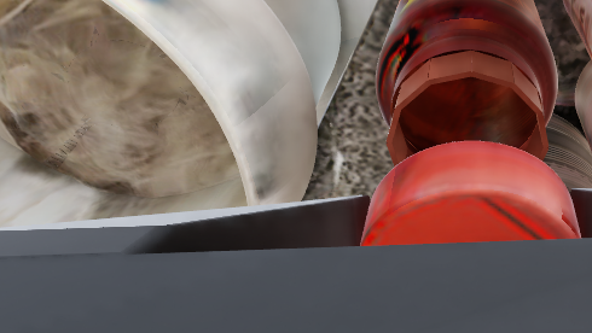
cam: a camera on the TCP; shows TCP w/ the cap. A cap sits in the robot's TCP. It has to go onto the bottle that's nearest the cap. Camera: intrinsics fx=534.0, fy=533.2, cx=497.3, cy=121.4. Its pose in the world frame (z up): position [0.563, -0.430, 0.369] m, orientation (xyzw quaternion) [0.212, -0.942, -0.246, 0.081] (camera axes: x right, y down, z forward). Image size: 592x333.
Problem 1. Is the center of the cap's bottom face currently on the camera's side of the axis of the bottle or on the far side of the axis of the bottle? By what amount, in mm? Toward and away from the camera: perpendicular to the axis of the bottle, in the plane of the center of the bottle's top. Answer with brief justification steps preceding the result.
Leading end at (472, 221), bottle at (468, 145)
Gap along the axis ≈ 19.9 mm
Pushed straight on, it lands at (471, 171)
Its miss has a component of 26.0 px away from the camera
Scale that way ≈ 3.22 px/mm
Offset = 26.0 / 3.22 = 8.1 mm
Answer: Far side, 8.1 mm

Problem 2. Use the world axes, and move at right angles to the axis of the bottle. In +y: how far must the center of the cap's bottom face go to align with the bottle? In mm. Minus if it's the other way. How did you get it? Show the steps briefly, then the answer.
Move right ≈ -0.8 mm, along [-0.91, -0.42, 0.00]
Move away from the camera ≈ -8.1 mm, along [-0.42, 0.91, 0.00]
y: -0.8 × -0.42 + -8.1 × 0.91 = -7.0 mm
Answer: -7.0

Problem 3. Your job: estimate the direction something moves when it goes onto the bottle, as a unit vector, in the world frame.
[0.00, 0.00, -1.00]

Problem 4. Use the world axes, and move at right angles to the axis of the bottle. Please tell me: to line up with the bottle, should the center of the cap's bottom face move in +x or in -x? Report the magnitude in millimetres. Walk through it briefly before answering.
Move right ≈ -0.8 mm, along [-0.91, -0.42, 0.00]
Move away from the camera ≈ -8.1 mm, along [-0.42, 0.91, 0.00]
x: -0.8 × -0.91 + -8.1 × -0.42 = 4.1 mm
Answer: +x, 4.1 mm

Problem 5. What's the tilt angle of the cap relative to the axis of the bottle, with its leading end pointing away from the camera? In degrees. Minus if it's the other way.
-3

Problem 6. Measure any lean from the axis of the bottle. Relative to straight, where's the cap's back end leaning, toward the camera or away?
It's leaning away from the camera.

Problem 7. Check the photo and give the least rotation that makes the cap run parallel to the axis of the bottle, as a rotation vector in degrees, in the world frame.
[3, 2, 0]
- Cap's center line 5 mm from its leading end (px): (472, 237)
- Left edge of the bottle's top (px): (387, 146)
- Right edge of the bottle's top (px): (548, 144)
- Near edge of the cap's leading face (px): (471, 137)
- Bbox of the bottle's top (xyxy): [387, 73, 547, 208]
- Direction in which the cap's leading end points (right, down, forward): [-0.05, -0.55, 0.83]
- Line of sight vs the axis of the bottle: 32°
